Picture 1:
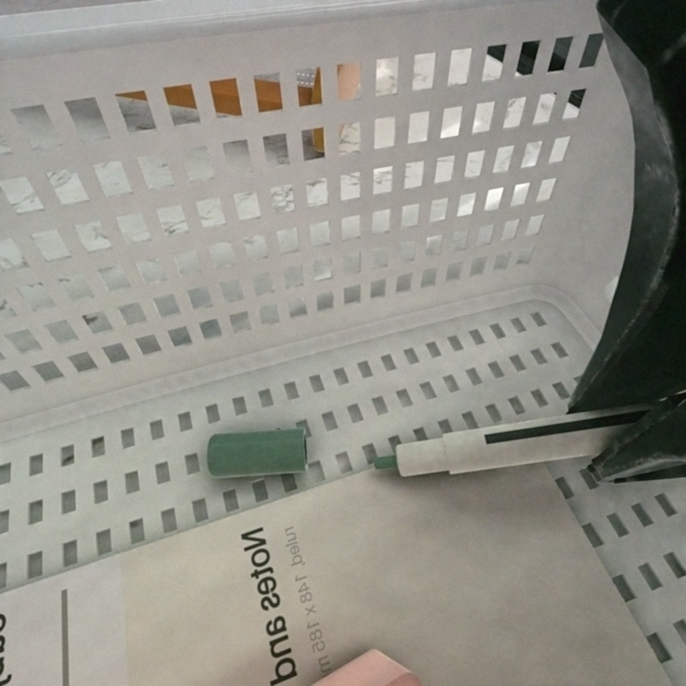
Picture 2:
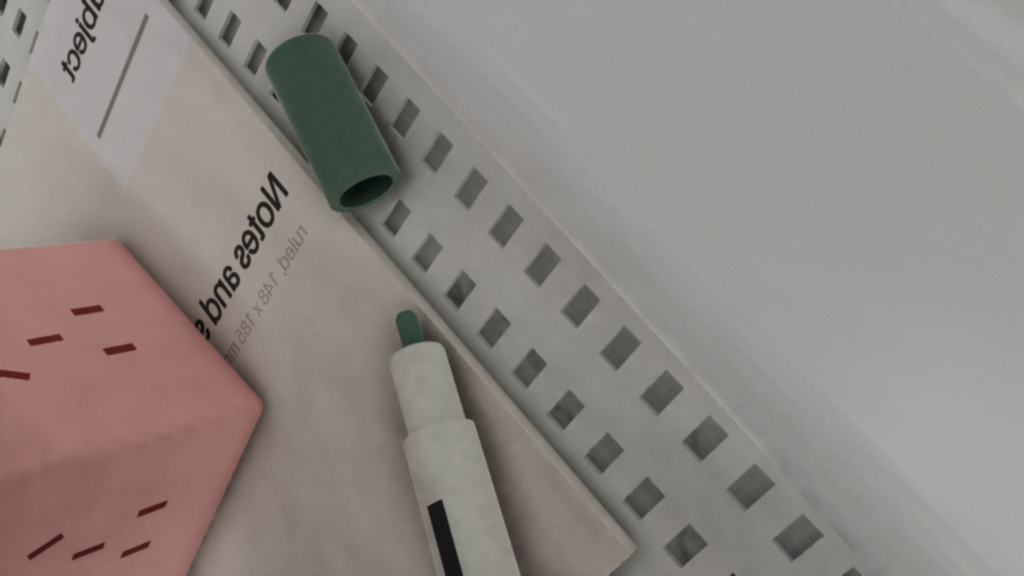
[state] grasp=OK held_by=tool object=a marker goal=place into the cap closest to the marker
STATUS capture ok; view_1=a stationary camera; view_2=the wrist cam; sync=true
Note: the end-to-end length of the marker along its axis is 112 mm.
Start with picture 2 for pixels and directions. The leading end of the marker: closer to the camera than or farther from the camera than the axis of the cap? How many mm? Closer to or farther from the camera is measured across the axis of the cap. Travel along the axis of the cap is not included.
Farther, 5 mm

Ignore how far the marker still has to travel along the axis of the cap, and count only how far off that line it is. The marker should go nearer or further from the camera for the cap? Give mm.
Nearer, 5 mm.

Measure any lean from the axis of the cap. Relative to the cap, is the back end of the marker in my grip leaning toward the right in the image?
No

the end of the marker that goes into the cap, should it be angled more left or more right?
left

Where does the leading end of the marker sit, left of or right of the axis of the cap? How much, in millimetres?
Left, 3 mm

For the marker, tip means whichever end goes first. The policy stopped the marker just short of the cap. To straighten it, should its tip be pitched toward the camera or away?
Its tip should be pitched toward the camera.

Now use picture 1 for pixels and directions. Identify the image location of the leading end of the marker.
x=373, y=464

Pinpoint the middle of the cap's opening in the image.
x=305, y=449

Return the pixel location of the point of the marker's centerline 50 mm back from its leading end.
x=536, y=440

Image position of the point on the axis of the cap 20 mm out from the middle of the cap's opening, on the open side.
x=367, y=444

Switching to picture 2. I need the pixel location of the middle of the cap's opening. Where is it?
x=366, y=191

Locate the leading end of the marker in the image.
x=404, y=312

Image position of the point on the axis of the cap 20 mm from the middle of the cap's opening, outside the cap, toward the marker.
x=415, y=289

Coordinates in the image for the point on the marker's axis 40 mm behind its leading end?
x=467, y=533

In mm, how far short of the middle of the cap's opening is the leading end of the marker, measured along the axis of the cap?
22 mm

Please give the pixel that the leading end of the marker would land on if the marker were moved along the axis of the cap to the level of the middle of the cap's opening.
x=354, y=209

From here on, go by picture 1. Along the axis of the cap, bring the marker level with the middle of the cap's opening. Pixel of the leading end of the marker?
x=306, y=469

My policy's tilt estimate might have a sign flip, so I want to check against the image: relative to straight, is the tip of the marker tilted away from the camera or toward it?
The tip is tilted away from the camera.

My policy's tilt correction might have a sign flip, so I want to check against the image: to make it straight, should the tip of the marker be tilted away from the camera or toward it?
The tip should be tilted toward the camera.
